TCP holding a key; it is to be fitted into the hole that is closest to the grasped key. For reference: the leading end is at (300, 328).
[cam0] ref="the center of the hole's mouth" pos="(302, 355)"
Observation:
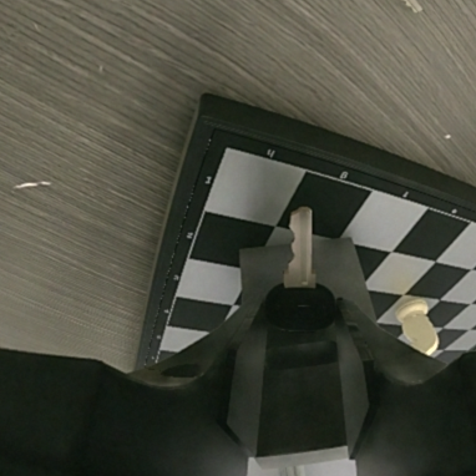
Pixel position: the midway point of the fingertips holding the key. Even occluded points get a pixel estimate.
(299, 294)
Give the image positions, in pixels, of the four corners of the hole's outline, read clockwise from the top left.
(262, 348), (337, 339), (342, 361), (264, 371)
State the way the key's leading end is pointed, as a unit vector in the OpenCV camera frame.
[0.02, 0.71, 0.71]
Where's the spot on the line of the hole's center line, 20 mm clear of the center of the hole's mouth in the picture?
(301, 332)
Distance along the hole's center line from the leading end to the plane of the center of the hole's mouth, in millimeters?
9.4 mm
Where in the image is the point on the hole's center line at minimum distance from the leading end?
(301, 345)
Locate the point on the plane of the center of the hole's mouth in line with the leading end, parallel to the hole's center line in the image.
(301, 338)
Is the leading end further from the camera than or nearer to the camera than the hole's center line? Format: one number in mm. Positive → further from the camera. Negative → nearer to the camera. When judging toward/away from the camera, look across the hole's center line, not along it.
8.0
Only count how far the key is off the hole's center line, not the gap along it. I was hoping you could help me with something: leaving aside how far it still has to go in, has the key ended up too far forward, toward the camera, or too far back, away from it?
back
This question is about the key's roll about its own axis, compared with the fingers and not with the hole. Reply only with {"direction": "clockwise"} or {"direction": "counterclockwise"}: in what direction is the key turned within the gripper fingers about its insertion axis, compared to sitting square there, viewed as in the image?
{"direction": "clockwise"}
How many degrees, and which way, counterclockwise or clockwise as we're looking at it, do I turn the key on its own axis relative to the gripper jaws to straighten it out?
2 degrees counterclockwise
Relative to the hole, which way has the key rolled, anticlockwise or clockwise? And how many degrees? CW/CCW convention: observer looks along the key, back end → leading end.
clockwise, 10°
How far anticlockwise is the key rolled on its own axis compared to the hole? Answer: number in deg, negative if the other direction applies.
-10
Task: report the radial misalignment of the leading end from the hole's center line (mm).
8.0 mm
